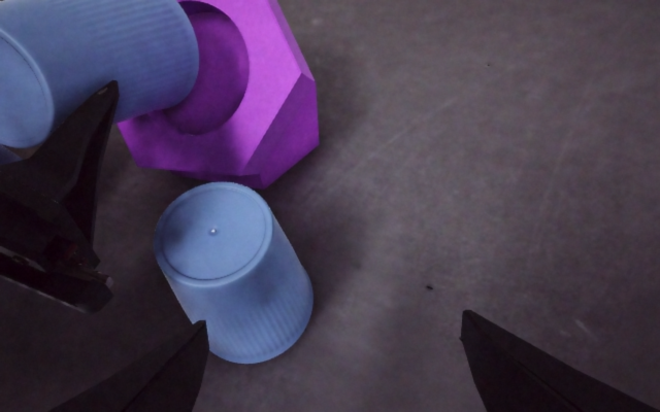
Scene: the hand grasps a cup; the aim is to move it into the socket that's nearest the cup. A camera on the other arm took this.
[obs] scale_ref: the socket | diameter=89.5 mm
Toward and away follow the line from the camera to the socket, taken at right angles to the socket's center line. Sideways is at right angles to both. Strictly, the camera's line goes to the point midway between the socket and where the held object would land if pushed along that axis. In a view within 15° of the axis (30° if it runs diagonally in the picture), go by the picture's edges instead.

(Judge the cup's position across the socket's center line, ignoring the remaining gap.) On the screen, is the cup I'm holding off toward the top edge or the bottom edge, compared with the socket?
top
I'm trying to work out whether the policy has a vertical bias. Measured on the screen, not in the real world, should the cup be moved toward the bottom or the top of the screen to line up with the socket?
Bottom
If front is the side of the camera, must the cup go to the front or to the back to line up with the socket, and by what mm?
To the front, 27.0 mm.
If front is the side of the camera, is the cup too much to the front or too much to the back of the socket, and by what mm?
Too much to the back, 27.0 mm.
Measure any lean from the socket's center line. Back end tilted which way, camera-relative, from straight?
Toward the camera.
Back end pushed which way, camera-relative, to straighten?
Away from the camera.
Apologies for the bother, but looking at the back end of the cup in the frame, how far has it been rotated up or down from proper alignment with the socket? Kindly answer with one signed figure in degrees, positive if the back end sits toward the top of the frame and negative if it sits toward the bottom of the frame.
-21°
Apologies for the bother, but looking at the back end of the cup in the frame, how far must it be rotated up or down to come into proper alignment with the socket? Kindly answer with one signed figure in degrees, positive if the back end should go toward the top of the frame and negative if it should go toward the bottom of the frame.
+21°
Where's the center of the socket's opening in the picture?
(188, 69)
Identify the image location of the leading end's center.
(138, 45)
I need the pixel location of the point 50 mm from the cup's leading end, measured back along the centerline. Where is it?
(85, 60)
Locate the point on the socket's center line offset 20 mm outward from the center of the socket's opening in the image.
(171, 63)
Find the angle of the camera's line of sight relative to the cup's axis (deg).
36 degrees
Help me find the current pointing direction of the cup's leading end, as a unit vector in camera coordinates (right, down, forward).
[0.19, -0.50, 0.84]
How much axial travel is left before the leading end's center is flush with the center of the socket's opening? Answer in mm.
18.2 mm
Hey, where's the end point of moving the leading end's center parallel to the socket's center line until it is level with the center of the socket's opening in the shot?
(156, 52)
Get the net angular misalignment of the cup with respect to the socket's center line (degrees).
23 degrees
